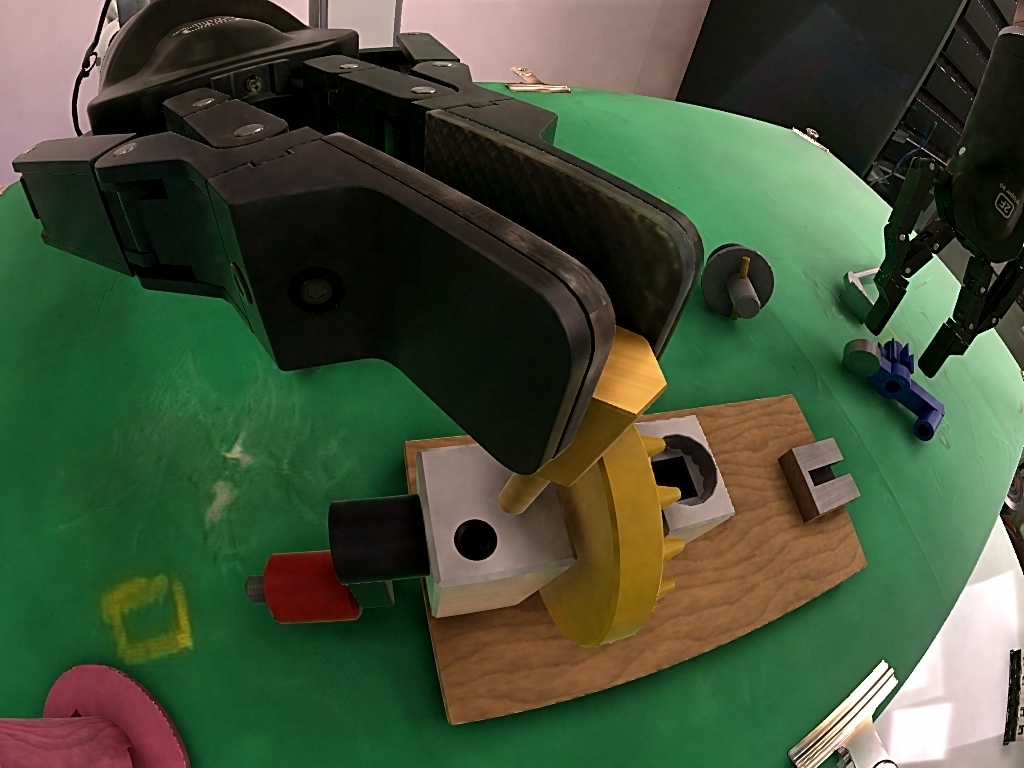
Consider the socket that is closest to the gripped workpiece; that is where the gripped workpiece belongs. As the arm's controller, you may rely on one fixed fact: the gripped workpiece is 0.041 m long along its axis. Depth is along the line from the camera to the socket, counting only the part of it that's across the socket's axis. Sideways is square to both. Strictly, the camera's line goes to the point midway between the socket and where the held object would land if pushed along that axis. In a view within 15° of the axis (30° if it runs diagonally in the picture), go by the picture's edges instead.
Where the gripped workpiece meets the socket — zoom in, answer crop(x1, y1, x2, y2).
crop(440, 460, 580, 600)
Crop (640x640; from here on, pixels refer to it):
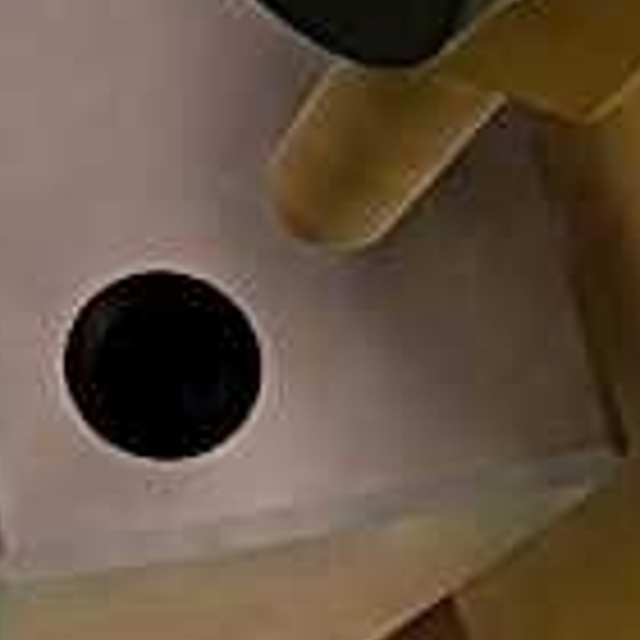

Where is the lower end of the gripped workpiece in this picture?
[330, 191]

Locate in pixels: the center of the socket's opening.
[163, 365]

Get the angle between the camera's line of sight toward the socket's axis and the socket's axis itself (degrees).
16 deg

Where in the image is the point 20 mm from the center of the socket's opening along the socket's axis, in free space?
[227, 200]

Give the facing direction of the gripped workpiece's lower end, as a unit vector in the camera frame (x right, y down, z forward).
[-0.23, 0.53, 0.82]

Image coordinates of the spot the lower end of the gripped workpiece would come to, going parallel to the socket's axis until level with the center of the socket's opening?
[287, 275]

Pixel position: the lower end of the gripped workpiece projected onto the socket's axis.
[192, 291]

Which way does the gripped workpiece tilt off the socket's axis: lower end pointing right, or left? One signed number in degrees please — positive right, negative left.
-4

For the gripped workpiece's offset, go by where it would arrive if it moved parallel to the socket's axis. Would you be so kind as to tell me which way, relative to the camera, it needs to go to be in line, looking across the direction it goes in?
Toward the camera

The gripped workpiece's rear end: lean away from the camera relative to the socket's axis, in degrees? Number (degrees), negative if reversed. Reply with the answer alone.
0

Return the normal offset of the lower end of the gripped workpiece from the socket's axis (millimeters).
6 mm

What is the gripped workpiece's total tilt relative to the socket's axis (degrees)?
4 deg
